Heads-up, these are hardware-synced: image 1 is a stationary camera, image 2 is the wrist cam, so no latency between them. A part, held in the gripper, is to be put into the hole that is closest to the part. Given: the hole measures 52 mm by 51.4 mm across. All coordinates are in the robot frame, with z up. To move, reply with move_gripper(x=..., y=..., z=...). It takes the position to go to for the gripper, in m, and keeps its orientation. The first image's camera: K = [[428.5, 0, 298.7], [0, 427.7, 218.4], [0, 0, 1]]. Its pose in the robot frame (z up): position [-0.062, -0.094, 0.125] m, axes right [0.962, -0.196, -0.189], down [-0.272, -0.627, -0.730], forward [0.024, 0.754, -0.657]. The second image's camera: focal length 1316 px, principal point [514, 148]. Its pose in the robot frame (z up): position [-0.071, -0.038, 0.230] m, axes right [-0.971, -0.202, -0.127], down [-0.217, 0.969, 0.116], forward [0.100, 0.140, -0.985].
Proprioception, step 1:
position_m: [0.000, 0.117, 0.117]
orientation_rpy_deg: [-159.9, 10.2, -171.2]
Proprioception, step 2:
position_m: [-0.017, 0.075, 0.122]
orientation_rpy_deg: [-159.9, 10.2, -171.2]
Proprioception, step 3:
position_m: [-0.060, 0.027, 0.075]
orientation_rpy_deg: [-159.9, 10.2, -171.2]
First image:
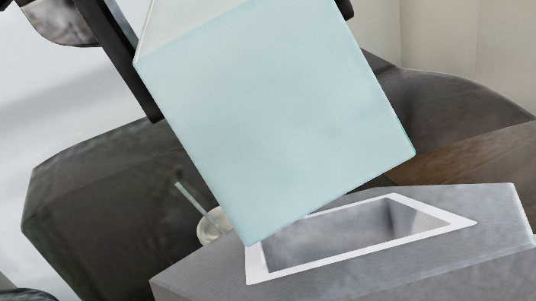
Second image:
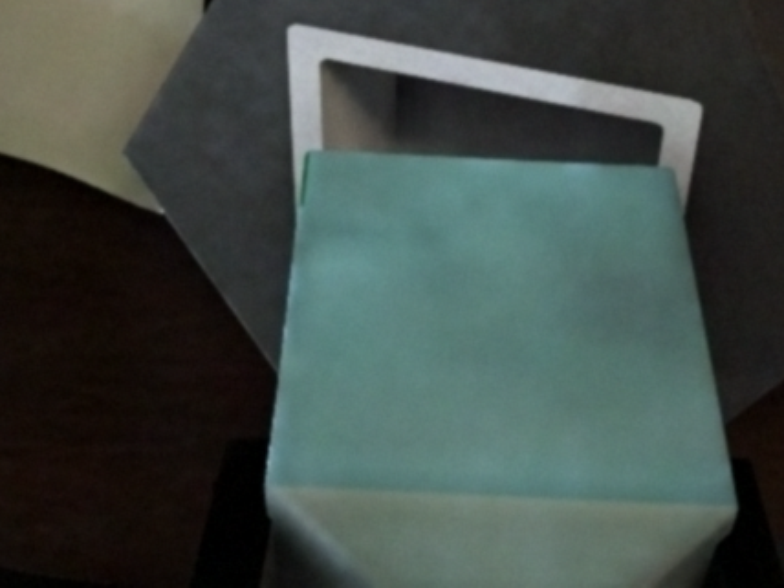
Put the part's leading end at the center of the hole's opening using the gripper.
move_gripper(x=-0.057, y=0.022, z=0.066)

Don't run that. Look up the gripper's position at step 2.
[-0.017, 0.075, 0.122]
